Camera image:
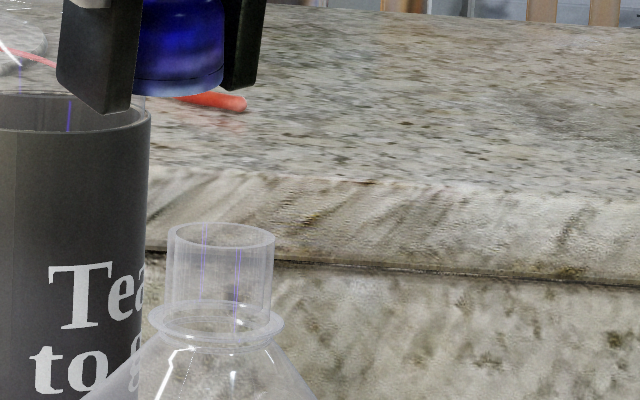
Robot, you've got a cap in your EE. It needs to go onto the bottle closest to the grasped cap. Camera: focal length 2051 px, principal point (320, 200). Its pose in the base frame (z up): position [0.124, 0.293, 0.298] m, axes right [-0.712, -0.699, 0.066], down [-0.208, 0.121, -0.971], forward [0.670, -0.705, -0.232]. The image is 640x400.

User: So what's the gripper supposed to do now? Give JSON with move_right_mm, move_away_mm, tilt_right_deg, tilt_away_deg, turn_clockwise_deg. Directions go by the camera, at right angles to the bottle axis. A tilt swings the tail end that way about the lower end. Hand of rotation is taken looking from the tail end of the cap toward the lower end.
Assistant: {"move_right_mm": 16.9, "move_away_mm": -6.2, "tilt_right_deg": 0, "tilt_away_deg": 9, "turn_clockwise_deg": 0}
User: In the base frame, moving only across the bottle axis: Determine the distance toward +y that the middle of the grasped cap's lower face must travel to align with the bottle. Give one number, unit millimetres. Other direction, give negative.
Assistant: -8.3
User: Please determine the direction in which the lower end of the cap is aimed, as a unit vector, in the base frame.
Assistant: [0.10, -0.10, -0.99]
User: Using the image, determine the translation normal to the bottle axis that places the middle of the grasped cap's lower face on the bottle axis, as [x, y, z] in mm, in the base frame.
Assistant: [-16.0, -8.3, 0.0]
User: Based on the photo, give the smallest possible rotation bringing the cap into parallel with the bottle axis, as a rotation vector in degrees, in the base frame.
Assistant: [6, 6, 0]
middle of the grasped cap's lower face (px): (157, 75)
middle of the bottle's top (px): (221, 234)
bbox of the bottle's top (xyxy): [167, 221, 275, 248]
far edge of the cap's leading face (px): (159, 55)
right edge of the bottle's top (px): (275, 237)
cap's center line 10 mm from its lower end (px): (159, 34)
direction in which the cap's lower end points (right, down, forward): [-0.07, 0.93, 0.37]
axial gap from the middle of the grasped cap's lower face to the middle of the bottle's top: 35.8 mm
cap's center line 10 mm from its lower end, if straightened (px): (159, 33)
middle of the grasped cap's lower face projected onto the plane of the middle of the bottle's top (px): (150, 224)
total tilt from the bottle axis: 8.5°
